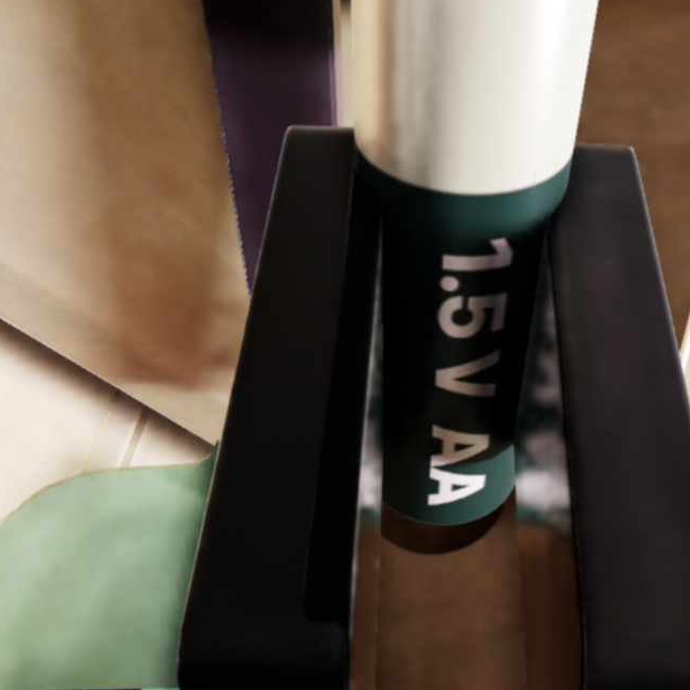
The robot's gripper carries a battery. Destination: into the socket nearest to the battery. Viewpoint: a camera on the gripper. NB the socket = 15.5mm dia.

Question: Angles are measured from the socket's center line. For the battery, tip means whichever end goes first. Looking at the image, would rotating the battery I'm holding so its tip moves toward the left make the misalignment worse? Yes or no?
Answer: Yes

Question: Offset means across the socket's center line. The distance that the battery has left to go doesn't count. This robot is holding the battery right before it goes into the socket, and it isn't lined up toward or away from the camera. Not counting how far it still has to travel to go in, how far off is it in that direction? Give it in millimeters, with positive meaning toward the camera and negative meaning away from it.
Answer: +5.2 mm

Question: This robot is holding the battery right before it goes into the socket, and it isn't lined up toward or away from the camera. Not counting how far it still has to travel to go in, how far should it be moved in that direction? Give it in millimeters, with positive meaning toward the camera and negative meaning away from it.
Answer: -5.2 mm

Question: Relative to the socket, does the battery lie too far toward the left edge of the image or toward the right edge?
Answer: It lies too far toward the right edge.

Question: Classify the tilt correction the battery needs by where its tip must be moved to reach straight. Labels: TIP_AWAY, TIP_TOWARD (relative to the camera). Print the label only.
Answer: TIP_AWAY

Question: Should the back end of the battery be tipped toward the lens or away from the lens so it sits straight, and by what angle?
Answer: Toward the lens, 7.0°

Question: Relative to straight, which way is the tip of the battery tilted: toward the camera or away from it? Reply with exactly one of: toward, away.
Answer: toward
